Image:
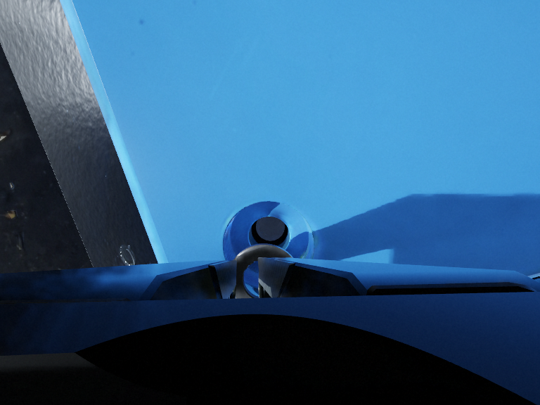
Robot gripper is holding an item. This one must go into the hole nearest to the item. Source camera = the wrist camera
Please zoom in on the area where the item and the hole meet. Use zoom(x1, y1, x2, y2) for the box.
zoom(140, 120, 380, 360)
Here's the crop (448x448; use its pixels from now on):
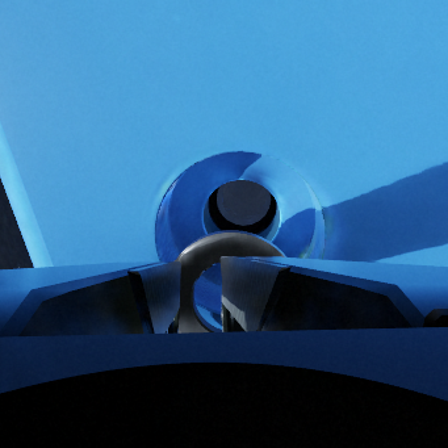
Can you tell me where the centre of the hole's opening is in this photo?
(240, 235)
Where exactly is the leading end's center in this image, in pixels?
(232, 294)
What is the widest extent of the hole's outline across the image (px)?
170
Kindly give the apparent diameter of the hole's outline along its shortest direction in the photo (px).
162
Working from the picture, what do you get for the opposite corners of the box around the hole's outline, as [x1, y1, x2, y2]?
[155, 152, 325, 316]
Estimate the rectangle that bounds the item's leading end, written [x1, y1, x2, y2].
[166, 229, 299, 356]
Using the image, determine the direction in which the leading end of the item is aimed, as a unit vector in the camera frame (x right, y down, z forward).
[0.03, -0.13, 0.99]
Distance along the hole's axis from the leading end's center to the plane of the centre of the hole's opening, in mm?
6.5 mm
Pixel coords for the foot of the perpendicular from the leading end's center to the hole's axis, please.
(239, 245)
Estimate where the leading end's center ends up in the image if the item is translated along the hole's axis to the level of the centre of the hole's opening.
(233, 282)
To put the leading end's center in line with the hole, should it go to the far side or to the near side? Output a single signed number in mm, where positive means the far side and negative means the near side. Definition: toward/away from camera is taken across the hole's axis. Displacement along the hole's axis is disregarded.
-11.5
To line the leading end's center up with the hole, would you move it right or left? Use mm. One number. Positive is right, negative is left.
+0.7
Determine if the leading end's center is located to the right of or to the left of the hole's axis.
Left
